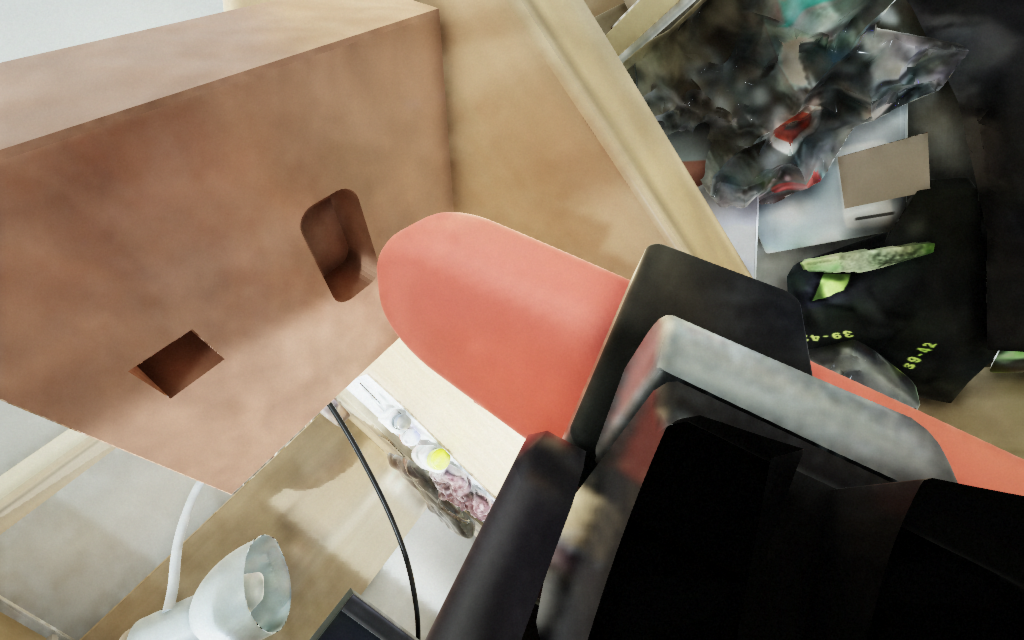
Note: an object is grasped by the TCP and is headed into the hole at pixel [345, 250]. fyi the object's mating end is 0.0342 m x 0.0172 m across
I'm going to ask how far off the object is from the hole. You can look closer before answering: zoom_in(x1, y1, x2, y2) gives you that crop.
zoom_in(0, 0, 610, 610)
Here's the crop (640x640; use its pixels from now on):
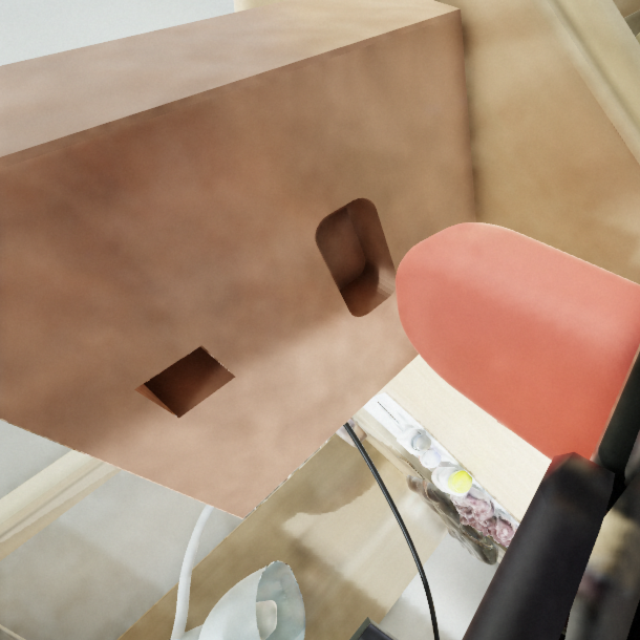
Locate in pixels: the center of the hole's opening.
[362, 262]
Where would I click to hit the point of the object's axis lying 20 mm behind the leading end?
[498, 325]
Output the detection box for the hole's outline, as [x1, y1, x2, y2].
[315, 198, 397, 316]
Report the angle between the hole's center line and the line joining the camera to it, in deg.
48°
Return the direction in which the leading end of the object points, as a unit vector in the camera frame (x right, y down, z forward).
[-0.83, -0.48, 0.28]
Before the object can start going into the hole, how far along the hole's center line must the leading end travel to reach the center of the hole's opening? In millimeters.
30.0 mm
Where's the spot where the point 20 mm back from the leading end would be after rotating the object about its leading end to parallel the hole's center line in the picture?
[497, 325]
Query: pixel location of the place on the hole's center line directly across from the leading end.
[447, 314]
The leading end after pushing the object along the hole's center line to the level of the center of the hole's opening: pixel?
[323, 221]
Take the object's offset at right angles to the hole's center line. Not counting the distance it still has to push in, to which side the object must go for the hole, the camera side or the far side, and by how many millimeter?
To the far side, 17.1 mm.
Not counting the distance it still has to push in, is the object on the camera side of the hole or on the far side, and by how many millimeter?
On the camera side, 17.1 mm.
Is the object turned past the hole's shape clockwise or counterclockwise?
clockwise
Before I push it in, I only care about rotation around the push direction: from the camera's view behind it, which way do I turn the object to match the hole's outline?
Counterclockwise
